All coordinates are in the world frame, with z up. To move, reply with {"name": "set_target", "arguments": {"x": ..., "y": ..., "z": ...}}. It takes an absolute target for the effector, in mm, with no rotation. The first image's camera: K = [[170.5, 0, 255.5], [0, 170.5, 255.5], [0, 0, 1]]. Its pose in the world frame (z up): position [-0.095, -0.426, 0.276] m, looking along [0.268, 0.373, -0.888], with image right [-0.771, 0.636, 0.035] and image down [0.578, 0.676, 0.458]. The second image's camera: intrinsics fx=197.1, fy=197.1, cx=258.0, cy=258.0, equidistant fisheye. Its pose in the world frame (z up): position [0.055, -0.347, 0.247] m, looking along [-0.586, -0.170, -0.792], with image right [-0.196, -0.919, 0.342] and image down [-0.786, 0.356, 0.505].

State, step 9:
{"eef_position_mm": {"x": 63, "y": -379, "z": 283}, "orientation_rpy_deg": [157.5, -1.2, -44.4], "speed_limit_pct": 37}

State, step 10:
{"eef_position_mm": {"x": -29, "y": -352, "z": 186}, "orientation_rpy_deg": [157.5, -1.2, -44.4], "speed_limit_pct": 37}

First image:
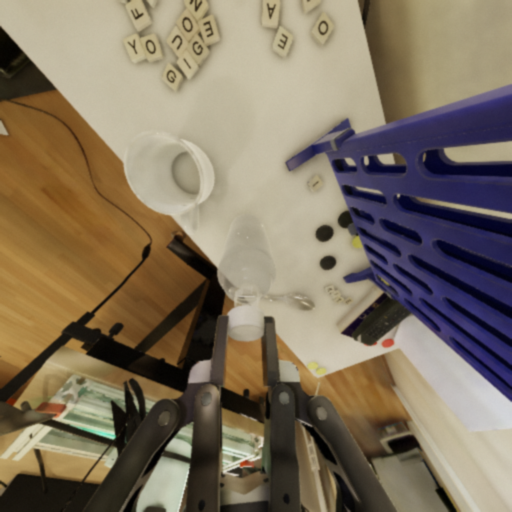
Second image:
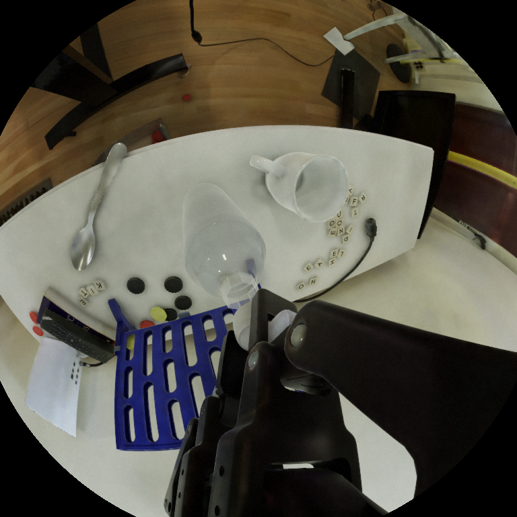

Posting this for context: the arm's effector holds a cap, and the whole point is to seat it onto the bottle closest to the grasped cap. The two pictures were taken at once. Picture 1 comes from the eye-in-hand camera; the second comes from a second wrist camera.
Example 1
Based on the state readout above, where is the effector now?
{"x": -29, "y": -352, "z": 186}

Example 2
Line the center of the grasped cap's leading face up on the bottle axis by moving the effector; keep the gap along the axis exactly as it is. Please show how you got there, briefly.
Now at {"x": -29, "y": -352, "z": 186}
Move by {"x": 3, "y": 3, "z": 0}
x: -29 + 3 = -26
y: -352 + 3 = -349
z: 186 + 0 = 186
So: {"name": "set_target", "arguments": {"x": -26, "y": -349, "z": 186}}

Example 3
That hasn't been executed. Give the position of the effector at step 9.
{"x": 63, "y": -379, "z": 283}
